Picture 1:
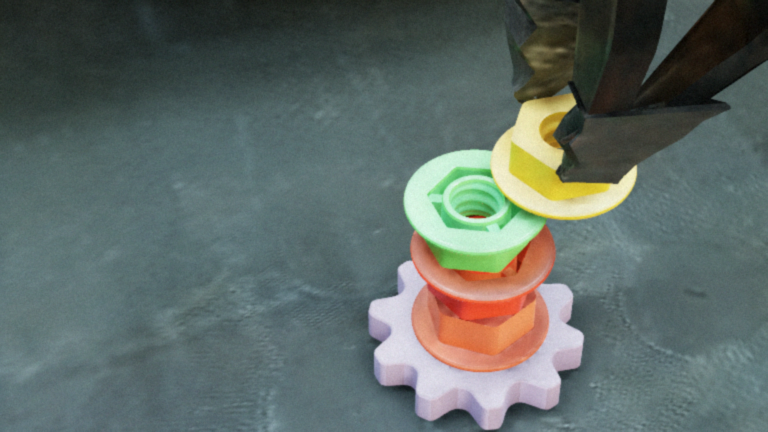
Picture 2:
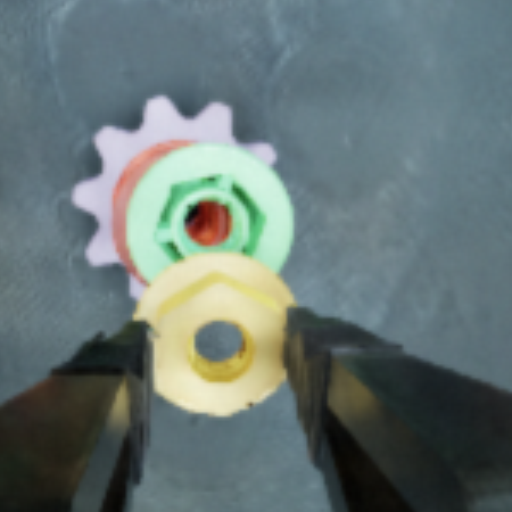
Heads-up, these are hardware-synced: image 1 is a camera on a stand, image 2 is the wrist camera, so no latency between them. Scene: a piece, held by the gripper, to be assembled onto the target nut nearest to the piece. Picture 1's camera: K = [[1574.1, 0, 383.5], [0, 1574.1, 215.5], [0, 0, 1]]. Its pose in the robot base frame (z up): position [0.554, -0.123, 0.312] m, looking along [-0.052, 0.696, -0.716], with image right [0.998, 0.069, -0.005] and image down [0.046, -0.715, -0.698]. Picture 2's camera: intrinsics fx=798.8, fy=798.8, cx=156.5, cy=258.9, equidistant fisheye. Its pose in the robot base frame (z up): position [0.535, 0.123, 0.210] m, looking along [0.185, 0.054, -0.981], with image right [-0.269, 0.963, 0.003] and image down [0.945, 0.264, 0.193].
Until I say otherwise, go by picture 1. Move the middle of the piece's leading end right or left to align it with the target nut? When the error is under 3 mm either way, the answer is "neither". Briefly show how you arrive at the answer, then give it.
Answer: Leading end at (562, 169), target nut at (476, 197)
Gap along the axis ≈ 3.9 mm
Pushed straight on, it lands at (561, 181)
Its miss has a component of 83.3 px right
Scale that way ≈ 4.23 px/mm
Offset = 83.3 / 4.23 = 19.7 mm
Answer: left
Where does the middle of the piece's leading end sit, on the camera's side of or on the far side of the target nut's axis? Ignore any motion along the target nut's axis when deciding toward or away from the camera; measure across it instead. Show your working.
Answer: Leading end at (562, 169), target nut at (476, 197)
Gap along the axis ≈ 3.9 mm
Pushed straight on, it lands at (561, 181)
Its miss has a component of 23.2 px away from the camera
Scale that way ≈ 2.96 px/mm
Offset = 23.2 / 2.96 = 7.8 mm
Answer: far side
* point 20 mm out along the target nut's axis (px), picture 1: (480, 135)
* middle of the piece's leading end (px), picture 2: (216, 333)
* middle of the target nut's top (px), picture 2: (210, 227)
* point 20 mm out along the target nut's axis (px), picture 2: (218, 245)
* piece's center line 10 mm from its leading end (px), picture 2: (219, 347)
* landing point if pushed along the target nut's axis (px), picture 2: (215, 327)
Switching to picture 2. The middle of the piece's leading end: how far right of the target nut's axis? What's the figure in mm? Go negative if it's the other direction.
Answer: 1.3
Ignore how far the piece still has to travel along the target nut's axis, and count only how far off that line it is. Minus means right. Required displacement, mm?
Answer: 1.3 mm
